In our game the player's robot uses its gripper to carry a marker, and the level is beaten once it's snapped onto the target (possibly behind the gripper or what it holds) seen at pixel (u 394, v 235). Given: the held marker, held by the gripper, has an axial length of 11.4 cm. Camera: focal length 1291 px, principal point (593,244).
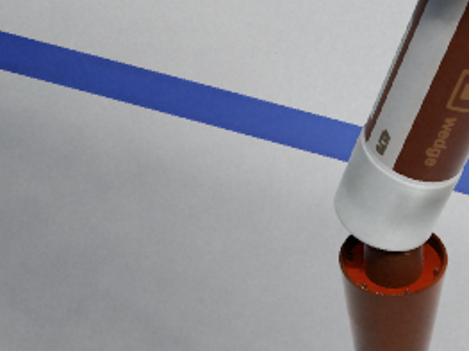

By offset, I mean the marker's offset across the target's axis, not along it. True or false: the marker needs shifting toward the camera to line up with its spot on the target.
True
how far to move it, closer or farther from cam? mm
closer, 2.2 mm
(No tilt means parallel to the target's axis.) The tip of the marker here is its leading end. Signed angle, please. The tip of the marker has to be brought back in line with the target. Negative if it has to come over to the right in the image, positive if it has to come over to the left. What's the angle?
-17°
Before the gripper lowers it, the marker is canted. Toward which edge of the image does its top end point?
Right
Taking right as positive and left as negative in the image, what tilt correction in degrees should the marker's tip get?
17°
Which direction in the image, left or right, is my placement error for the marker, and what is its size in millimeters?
Left, 1.9 mm
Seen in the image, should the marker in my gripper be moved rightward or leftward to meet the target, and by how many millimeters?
Rightward, 1.9 mm
